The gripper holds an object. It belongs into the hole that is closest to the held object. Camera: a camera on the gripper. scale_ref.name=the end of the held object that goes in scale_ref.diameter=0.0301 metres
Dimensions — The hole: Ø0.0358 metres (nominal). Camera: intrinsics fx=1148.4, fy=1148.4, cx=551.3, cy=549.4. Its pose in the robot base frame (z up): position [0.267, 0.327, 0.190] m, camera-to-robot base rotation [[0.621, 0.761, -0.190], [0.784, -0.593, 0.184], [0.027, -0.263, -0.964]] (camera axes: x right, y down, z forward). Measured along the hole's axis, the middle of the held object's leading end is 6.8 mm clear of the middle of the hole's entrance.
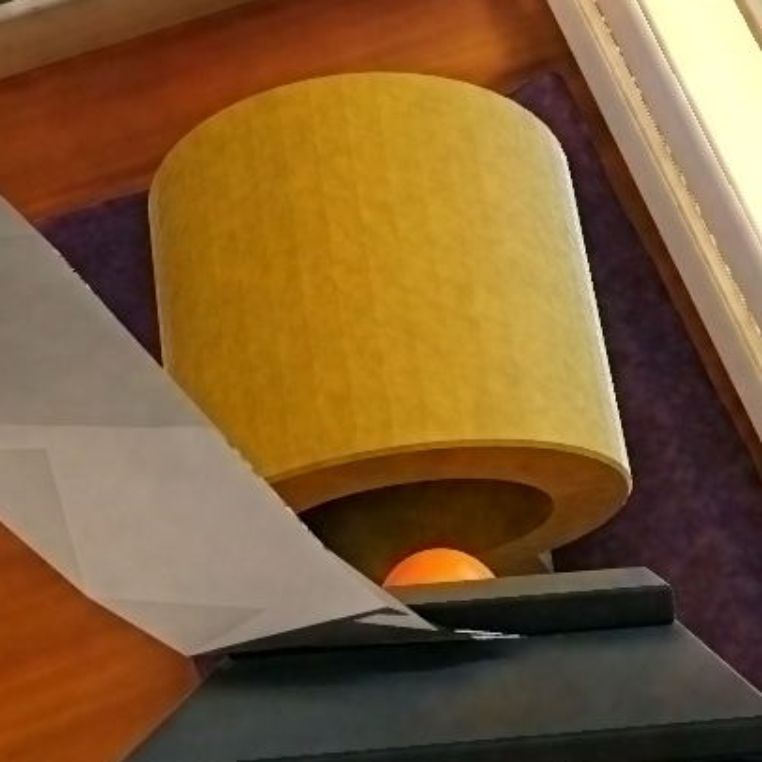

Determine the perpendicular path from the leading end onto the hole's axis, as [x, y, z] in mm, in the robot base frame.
[-1.1, -2.1, -13.7]
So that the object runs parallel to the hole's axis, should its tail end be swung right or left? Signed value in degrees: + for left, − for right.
-1
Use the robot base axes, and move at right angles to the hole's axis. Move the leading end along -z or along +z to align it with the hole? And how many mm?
-z, 13.7 mm
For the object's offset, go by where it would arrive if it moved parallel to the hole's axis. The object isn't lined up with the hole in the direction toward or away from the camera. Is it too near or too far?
Too near
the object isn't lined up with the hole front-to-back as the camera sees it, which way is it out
forward, toward the camera
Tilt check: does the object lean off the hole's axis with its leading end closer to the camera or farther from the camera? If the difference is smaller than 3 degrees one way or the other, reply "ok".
Closer
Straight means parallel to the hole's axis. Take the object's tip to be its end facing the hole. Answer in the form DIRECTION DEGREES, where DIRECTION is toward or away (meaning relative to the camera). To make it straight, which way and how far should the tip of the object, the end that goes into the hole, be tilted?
away 18
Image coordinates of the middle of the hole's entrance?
(413, 529)
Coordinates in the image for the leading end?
(432, 549)
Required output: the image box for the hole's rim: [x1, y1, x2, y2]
[267, 478, 554, 571]
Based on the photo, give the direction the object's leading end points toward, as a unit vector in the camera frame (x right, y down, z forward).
[-0.13, -0.99, -0.05]
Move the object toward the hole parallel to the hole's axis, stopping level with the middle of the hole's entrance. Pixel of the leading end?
(423, 492)
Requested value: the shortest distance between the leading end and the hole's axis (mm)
13.9 mm
